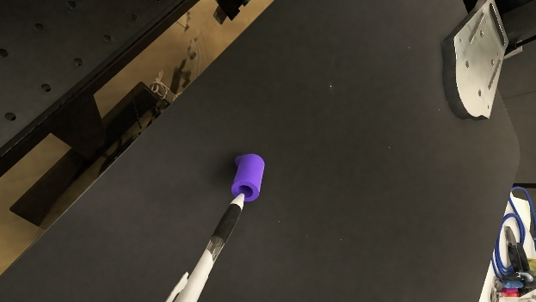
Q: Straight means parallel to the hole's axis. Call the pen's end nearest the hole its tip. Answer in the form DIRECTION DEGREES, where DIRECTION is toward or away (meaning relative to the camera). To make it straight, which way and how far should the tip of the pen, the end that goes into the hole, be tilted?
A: toward 4
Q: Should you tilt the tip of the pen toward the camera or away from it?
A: toward
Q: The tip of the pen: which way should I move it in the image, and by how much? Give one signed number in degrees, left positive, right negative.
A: 8°
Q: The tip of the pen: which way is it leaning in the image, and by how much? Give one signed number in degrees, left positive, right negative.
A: -8°
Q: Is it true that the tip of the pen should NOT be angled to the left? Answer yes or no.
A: no
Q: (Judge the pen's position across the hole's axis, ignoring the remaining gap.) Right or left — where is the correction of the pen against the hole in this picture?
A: Right
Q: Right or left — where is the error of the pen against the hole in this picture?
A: Left
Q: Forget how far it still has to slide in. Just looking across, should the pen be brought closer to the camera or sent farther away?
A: closer
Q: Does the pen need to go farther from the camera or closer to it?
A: Closer to the camera, by 2.2 mm.
